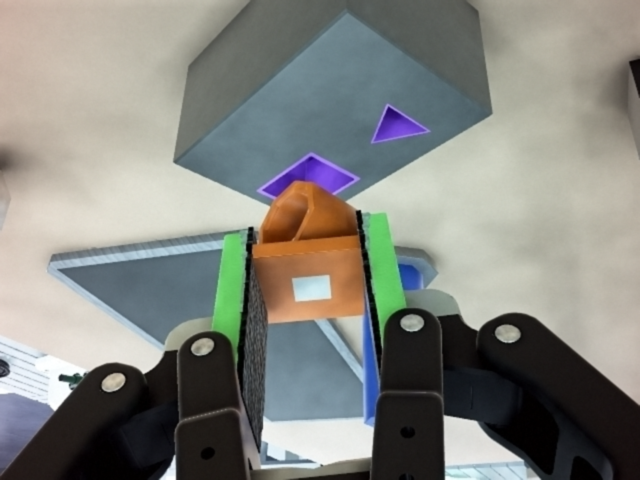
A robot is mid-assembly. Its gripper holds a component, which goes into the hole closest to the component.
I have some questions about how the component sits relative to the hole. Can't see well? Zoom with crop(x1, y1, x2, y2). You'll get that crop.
crop(170, 100, 520, 450)
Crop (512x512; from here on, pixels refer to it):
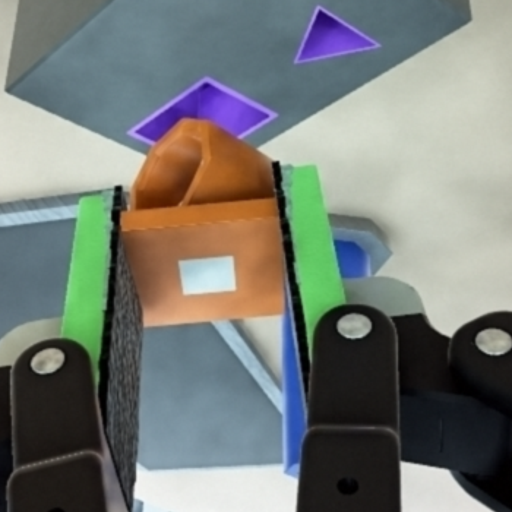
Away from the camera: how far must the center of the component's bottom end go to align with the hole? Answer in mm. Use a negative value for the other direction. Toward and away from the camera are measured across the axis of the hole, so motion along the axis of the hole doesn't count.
8.7
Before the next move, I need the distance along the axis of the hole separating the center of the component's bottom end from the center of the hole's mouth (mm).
12.9 mm
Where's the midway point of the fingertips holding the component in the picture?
(205, 228)
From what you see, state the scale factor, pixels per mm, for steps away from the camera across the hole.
2.5
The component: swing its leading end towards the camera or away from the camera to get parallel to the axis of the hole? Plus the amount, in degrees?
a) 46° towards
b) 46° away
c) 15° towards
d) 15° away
c
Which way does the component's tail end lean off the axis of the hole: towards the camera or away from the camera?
towards
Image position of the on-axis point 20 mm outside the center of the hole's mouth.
(198, 202)
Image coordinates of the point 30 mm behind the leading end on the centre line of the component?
(206, 261)
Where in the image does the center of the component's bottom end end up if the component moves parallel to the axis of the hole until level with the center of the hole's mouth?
(201, 101)
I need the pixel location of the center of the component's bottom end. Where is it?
(200, 152)
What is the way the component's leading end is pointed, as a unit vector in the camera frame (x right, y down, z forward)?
[-0.06, -0.72, 0.69]
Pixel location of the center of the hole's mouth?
(201, 124)
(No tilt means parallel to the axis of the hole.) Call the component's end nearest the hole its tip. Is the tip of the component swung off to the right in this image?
No.
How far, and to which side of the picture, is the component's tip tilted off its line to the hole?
4° to the left
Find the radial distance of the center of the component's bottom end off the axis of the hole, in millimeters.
8.7 mm
